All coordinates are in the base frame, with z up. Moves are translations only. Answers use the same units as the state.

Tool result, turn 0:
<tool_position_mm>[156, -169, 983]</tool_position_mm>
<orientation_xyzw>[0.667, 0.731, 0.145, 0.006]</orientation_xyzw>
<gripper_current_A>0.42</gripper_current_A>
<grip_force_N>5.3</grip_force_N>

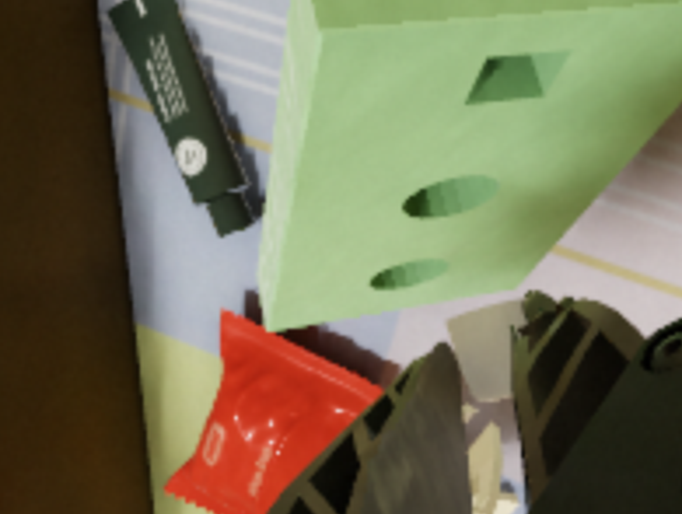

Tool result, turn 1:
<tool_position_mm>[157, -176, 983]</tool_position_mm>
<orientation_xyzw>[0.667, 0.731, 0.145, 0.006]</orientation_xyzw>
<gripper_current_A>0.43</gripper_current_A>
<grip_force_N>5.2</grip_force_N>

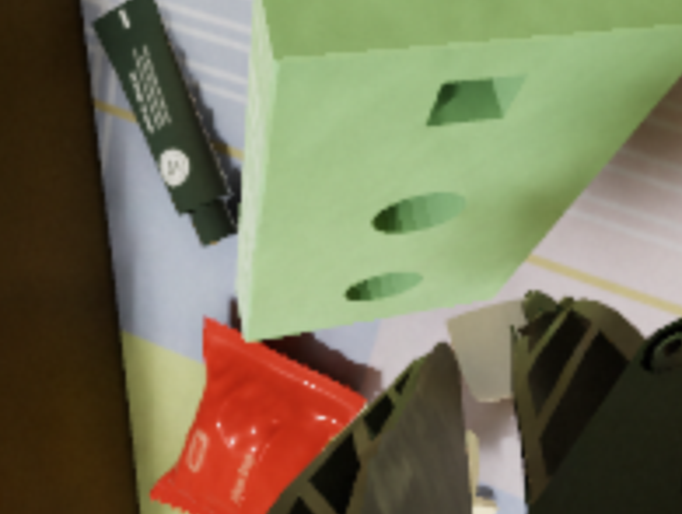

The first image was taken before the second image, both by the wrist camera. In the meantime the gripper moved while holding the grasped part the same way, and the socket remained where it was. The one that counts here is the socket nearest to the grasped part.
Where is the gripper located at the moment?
[157, -176, 983]
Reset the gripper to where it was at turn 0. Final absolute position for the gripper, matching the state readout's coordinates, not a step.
[156, -169, 983]
